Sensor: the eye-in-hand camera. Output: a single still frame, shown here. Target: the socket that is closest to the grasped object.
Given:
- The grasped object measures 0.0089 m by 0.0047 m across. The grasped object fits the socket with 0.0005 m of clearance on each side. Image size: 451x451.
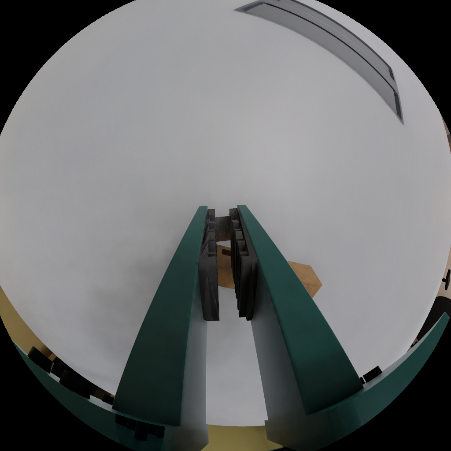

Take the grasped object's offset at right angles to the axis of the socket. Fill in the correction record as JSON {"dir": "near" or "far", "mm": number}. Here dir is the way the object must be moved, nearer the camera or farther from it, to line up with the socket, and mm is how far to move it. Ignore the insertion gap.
{"dir": "far", "mm": 1.8}

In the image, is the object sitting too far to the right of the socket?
No

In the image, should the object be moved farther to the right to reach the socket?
Yes

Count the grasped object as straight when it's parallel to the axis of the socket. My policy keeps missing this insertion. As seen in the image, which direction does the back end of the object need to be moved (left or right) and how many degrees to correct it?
Right, 16 degrees

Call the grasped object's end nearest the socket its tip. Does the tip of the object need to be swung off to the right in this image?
No.
